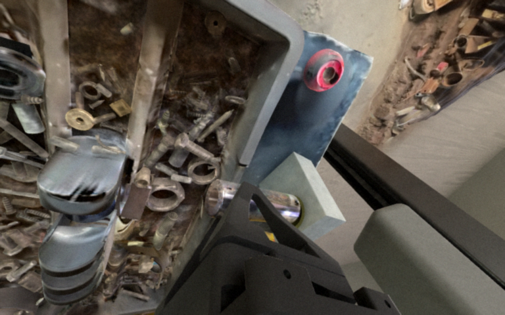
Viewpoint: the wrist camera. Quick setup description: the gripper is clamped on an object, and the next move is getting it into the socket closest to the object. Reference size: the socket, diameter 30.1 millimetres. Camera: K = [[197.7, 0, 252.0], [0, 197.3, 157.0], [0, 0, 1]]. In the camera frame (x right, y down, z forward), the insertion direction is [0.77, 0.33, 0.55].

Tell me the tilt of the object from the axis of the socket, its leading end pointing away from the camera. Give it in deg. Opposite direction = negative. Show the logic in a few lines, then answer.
If it were straight, the object would be seen about 42° from end-on
It's seen about 41° from end-on
Its tail end leans 42 - 41 = 1° closer to the camera, so its leading end points farther from the camera
So: +1
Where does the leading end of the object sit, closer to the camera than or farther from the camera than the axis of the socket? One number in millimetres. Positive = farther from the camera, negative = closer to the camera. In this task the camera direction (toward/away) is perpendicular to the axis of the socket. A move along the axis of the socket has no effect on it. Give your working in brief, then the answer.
Leading end at x=289, y=208, socket at x=289, y=212
Gap along the axis ≈ 9.9 mm
Pushed straight in, it lands at x=296, y=210
Its miss has a component of 6.0 px closer to the camera
Scale that way ≈ 0.78 px/mm
Offset = 6.0 / 0.78 = 7.7 mm
So: -7.7
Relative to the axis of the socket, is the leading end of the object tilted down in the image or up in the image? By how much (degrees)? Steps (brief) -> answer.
Leading end at x=289, y=208
50 mm back along its center line: x=248, y=203
If it were straight, that would be at x=249, y=197
The difference has a component of 6.1 px down in the image
At about 1.25 px/mm, that's 6.1 / 1.25 = 4.9 mm
Its tail end leans asin(4.9 / 50) = 6° that way, so its leading end points up in the image
So: Up, 6°
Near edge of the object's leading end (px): x=301, y=211
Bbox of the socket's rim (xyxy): [278, 198, 301, 228]
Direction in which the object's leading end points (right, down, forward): [0.78, 0.24, 0.58]
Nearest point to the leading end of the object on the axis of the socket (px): x=283, y=211
